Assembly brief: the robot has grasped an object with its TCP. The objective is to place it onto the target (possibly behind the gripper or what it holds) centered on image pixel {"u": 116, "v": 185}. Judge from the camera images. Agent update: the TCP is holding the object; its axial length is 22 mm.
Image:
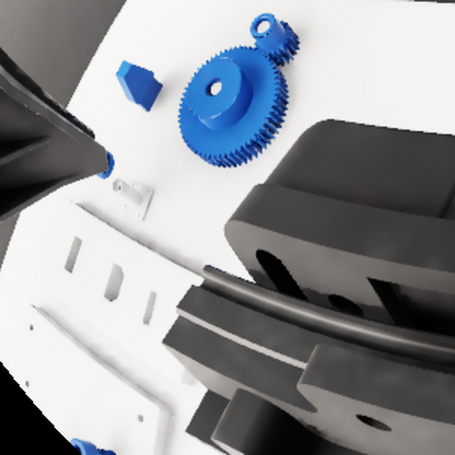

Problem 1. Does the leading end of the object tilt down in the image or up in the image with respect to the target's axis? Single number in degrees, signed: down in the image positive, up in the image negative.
-5
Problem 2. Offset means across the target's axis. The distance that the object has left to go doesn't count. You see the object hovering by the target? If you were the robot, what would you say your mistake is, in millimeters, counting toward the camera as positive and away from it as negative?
-7.6 mm
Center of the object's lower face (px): [106, 165]
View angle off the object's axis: 55 degrees
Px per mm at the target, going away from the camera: 1.3
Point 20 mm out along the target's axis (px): [88, 164]
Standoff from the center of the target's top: 5.0 mm
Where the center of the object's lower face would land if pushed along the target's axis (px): [113, 170]
